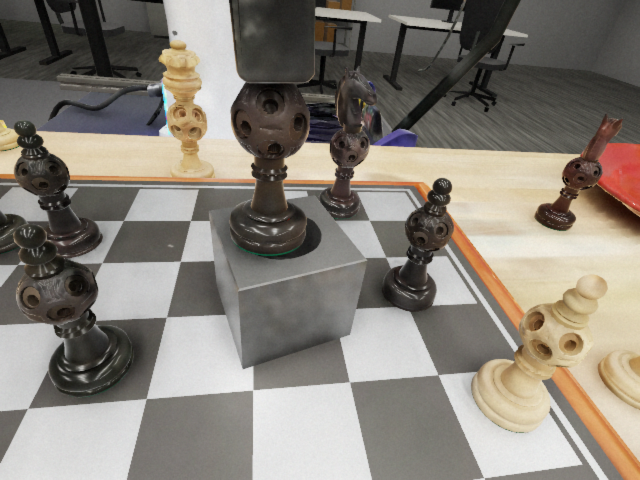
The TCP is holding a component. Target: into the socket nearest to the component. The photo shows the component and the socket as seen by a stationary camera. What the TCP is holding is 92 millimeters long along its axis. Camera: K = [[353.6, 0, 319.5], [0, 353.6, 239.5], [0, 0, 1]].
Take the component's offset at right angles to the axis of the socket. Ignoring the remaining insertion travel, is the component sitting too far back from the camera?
No.
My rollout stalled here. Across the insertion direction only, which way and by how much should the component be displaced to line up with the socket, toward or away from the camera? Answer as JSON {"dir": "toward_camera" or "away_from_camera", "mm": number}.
{"dir": "away_from_camera", "mm": 4.1}
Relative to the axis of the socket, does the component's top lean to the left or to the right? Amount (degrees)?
Right, 1°
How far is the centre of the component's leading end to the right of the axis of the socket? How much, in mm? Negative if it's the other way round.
-5.0
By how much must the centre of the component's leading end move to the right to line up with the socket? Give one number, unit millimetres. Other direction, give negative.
5.0
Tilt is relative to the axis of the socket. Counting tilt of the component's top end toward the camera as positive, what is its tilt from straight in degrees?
-6°
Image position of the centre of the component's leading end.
x=267, y=236
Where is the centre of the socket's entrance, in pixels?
x=280, y=232
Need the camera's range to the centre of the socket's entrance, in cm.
14.7 cm
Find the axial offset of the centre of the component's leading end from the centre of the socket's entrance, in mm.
0.9 mm
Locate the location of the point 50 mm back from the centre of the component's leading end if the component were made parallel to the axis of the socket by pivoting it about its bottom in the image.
x=269, y=110
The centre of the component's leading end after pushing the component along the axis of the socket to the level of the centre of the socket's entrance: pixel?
x=267, y=238
